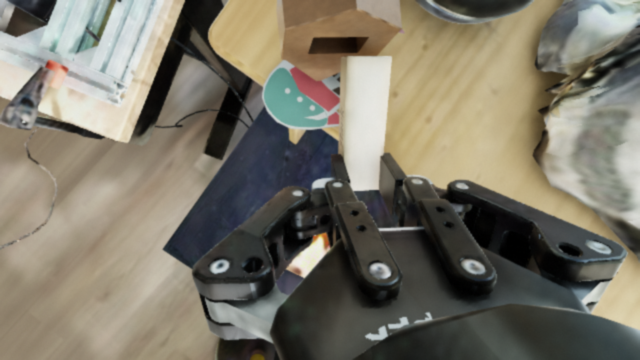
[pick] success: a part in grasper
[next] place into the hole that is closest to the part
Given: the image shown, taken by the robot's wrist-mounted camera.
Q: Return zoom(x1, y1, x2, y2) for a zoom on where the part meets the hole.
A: zoom(200, 0, 440, 240)
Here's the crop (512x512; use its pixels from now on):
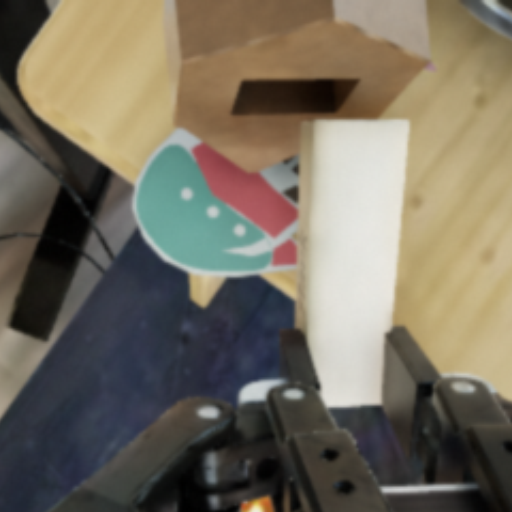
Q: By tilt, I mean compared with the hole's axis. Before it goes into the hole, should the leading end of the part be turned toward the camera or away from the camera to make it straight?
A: away
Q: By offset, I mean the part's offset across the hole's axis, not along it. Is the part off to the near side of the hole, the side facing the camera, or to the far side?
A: far
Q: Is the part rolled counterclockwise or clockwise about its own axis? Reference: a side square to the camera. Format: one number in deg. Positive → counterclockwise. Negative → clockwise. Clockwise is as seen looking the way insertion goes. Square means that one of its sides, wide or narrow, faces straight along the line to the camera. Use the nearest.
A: -17
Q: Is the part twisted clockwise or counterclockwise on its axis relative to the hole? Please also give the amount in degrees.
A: 3° counterclockwise
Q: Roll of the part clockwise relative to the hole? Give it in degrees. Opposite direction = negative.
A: -3
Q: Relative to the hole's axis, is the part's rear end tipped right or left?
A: Left
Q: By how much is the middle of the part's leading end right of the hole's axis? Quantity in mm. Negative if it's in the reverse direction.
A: 14.2
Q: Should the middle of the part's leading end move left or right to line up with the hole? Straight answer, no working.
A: Left
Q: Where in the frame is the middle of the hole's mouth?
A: (292, 97)
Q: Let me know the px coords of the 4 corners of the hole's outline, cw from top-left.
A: (241, 79), (361, 78), (336, 113), (229, 115)
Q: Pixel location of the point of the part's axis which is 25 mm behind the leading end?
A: (347, 223)
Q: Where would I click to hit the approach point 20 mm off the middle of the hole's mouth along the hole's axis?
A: (300, 179)
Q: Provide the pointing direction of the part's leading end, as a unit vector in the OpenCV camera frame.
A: [0.00, -0.93, -0.37]
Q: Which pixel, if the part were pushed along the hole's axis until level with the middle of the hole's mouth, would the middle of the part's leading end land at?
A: (351, 96)
